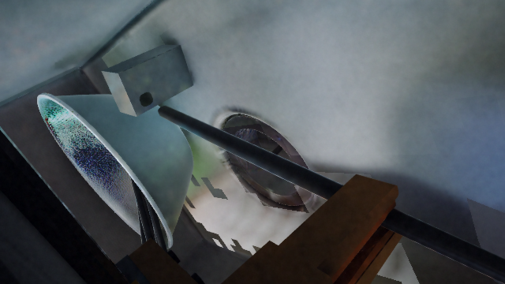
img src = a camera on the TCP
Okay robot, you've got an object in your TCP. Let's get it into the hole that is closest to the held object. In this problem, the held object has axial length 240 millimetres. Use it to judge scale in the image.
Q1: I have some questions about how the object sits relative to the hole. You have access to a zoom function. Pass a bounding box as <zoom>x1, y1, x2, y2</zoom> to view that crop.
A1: <zoom>110, 50, 210, 150</zoom>
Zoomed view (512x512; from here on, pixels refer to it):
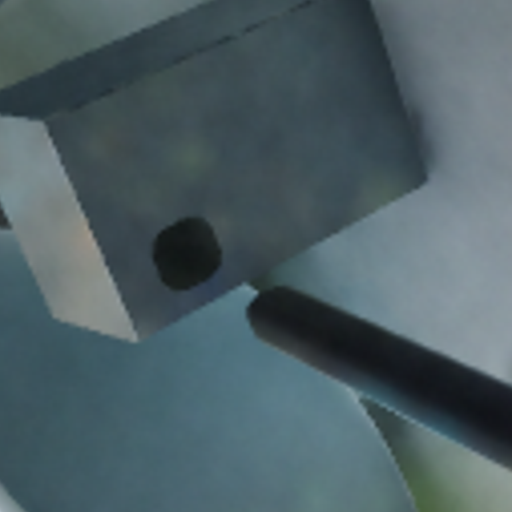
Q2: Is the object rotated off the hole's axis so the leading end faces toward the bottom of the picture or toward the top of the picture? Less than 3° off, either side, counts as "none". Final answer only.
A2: Up
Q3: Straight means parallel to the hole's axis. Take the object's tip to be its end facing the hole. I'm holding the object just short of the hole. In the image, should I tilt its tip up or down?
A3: Down
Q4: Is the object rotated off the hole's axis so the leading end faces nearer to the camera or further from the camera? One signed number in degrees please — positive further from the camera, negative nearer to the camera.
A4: 12
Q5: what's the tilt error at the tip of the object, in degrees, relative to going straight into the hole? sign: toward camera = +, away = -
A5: -12°
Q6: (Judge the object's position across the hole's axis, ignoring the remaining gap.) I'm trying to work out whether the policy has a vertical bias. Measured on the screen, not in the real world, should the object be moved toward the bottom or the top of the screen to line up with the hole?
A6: Top
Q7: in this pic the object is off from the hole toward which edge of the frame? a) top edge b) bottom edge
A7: b
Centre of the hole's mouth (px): [187, 253]
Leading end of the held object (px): [273, 312]
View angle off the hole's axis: 31°
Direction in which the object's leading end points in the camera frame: [-0.56, -0.24, 0.79]
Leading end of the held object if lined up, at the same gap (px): [290, 277]
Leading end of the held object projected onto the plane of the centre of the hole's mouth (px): [171, 286]
